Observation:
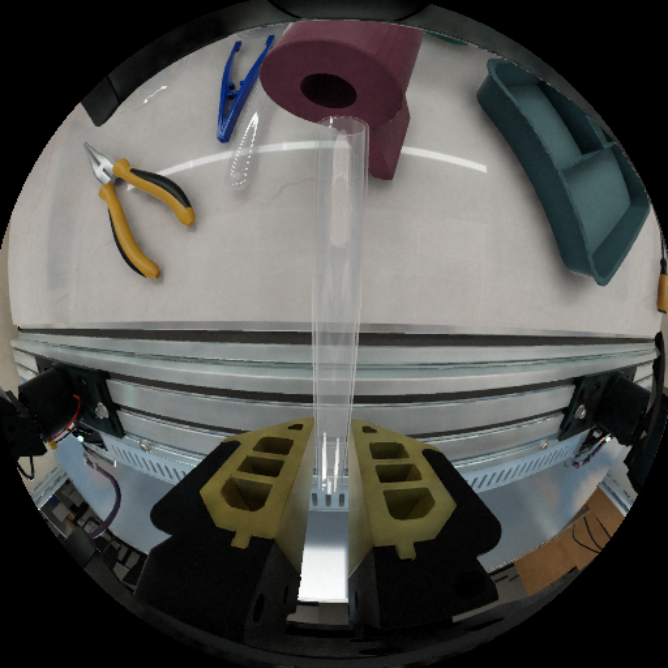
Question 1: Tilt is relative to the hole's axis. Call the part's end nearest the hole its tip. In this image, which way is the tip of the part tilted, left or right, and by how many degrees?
Left, 16 degrees
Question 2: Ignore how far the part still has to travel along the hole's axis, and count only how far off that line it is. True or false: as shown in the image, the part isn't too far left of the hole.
True
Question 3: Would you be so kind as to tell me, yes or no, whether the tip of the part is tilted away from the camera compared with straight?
No
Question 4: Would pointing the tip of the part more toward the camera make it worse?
Yes
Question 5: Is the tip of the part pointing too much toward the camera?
Yes
